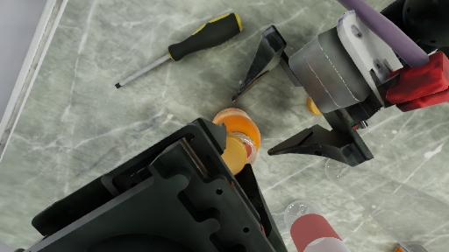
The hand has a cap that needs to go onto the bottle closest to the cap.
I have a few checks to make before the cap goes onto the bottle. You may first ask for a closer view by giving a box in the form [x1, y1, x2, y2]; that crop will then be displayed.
[180, 80, 280, 180]
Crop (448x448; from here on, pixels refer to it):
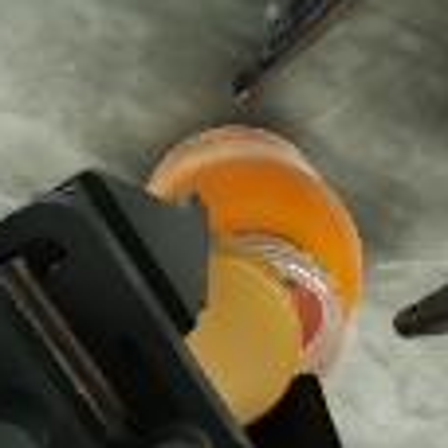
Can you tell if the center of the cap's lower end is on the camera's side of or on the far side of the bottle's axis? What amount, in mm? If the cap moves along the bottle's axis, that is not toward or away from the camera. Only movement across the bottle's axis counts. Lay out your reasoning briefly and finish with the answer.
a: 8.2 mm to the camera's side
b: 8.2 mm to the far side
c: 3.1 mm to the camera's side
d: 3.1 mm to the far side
Leading end at (197, 323), bottle at (262, 342)
Gap along the axis ≈ 4.6 mm
Pushed straight on, it lands at (197, 314)
Its miss has a component of 35.5 px towards the camera
Scale that way ≈ 4.31 px/mm
Offset = 35.5 / 4.31 = 8.2 mm
Answer: a
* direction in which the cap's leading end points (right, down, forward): [-0.05, -0.20, 0.98]
